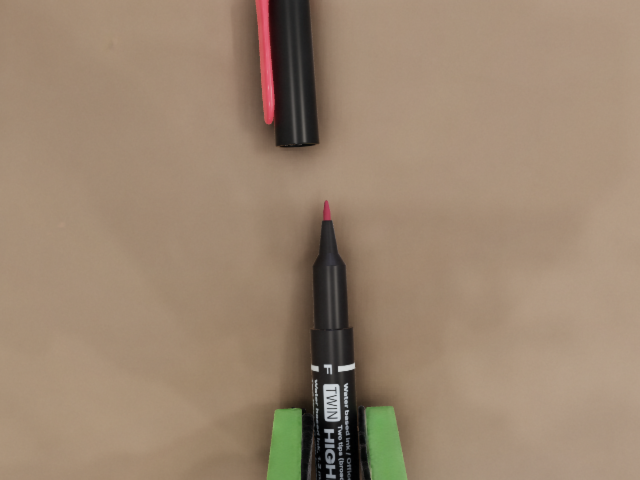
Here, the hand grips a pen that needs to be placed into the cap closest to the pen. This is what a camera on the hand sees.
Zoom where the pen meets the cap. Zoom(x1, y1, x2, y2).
zoom(200, 90, 430, 320)
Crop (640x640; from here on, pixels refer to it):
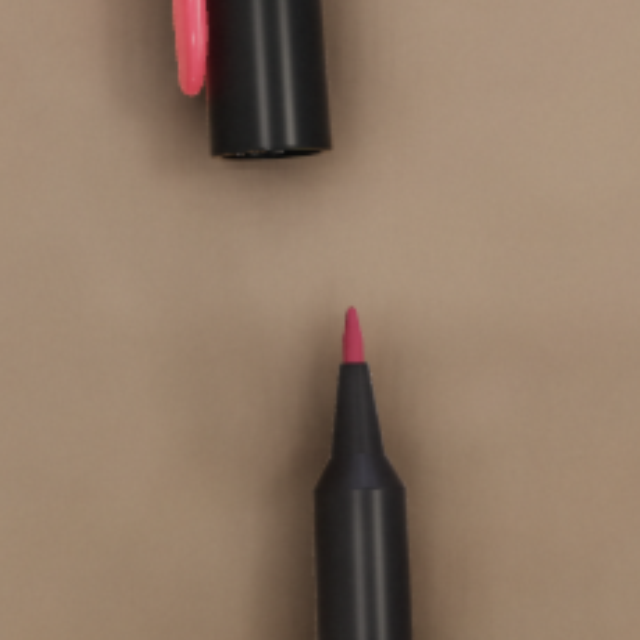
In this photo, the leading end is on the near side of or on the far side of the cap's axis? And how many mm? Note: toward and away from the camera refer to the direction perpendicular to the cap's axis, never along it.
Unclear from this view: somewhere between 8 mm to the near side and 6 mm to the far side. I'd look again from closer, or from another side.
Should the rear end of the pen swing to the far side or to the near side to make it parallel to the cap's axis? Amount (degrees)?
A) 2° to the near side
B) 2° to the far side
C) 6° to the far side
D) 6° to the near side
C
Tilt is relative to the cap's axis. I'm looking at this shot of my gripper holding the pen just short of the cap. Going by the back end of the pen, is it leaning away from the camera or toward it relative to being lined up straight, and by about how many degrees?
Toward the camera, 6°
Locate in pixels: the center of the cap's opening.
(271, 155)
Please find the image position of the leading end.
(351, 306)
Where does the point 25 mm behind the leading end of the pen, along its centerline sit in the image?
(363, 587)
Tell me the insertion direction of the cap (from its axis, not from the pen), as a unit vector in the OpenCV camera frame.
[-0.06, -1.00, -0.07]
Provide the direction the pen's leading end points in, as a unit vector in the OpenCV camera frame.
[-0.04, -1.00, 0.03]
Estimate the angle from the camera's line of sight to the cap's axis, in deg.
86°
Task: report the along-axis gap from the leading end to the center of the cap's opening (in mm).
14 mm
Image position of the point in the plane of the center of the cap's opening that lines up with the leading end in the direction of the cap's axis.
(342, 153)
